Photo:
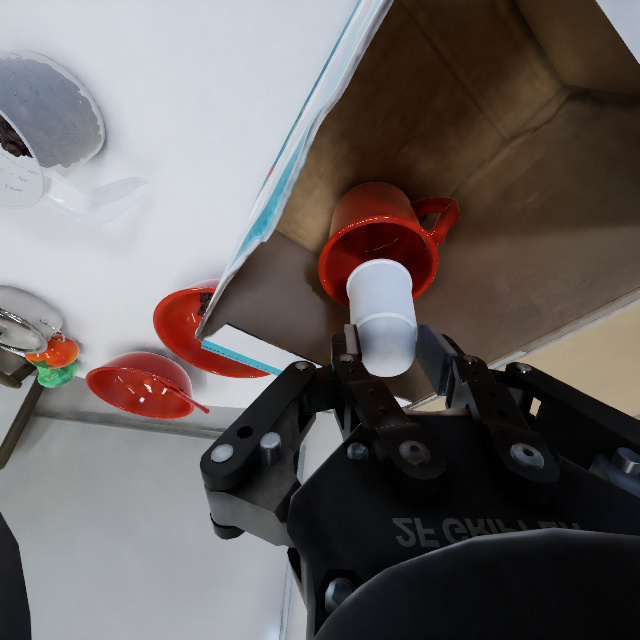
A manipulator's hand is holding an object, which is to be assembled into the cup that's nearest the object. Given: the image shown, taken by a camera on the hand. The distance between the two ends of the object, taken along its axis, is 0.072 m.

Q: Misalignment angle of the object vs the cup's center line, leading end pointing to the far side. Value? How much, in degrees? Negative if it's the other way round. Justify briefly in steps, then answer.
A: If it were straight, the object would be seen about 41° from end-on
It's seen about 36° from end-on
Its tail end leans 41 - 36 = 5° to the near side, so its leading end points to the far side
Answer: 5
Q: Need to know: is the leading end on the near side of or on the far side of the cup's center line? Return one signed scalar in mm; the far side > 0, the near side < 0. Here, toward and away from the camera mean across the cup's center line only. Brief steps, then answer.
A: Leading end at (378, 285), cup at (376, 271)
Gap along the axis ≈ 20.1 mm
Pushed straight in, it lands at (376, 268)
Its miss has a component of 3.4 px to the near side
Scale that way ≈ 1.05 px/mm
Offset = 3.4 / 1.05 = 3.2 mm
Answer: -3.2
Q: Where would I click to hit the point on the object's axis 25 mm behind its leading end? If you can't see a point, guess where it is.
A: (380, 308)
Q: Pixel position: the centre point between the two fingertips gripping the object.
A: (385, 338)
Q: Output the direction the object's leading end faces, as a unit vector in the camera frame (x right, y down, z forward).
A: [0.08, -0.67, 0.74]
